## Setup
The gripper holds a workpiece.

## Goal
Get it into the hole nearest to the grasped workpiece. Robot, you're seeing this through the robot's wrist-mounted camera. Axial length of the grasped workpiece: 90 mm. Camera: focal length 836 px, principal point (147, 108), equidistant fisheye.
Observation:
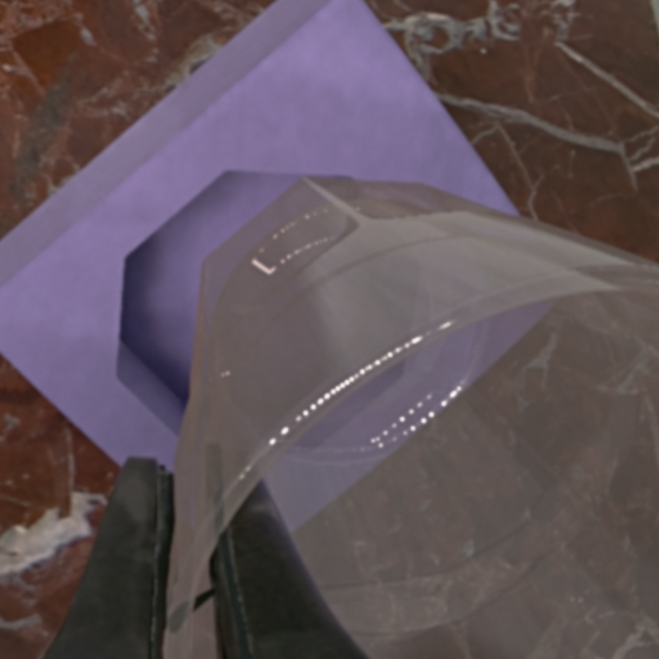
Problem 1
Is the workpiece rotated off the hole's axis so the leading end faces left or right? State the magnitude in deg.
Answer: 3° right
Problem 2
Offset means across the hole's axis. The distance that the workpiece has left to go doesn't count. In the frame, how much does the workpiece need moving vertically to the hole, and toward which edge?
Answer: 7 mm, toward the bottom edge
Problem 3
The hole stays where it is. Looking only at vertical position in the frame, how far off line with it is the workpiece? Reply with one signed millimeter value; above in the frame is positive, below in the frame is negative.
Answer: +7 mm
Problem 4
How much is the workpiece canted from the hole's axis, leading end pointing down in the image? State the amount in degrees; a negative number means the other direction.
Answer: -1
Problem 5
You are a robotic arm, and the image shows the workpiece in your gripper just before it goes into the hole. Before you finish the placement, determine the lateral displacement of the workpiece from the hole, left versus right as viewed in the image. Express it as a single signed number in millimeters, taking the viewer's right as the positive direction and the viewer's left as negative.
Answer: +10 mm
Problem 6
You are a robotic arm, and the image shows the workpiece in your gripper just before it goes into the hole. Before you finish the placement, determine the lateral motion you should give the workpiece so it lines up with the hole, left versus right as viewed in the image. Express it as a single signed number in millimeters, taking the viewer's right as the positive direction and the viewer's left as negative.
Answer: -10 mm
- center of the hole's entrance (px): (272, 322)
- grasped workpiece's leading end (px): (341, 321)
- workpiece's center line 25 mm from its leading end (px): (376, 372)
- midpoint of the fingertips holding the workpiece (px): (189, 489)
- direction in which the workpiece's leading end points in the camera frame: [-0.04, -0.14, 0.99]
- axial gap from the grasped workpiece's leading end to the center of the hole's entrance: 18 mm
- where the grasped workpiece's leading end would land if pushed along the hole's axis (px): (316, 291)
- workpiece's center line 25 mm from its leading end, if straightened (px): (384, 370)
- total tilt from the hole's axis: 4°
